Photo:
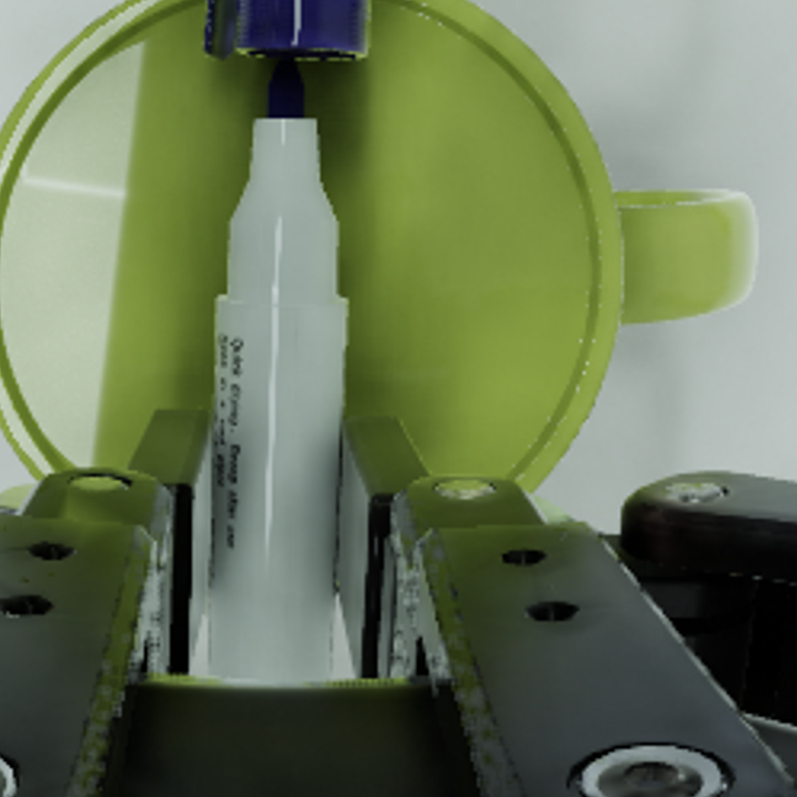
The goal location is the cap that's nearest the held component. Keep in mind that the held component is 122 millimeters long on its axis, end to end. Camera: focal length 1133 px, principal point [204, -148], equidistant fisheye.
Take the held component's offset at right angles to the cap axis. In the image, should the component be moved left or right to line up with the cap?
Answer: Right
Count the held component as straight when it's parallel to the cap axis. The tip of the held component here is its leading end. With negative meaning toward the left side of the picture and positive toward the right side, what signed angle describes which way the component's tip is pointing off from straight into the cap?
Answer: -2°
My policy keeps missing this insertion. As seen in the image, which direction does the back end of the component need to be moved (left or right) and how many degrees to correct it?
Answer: Left, 2 degrees
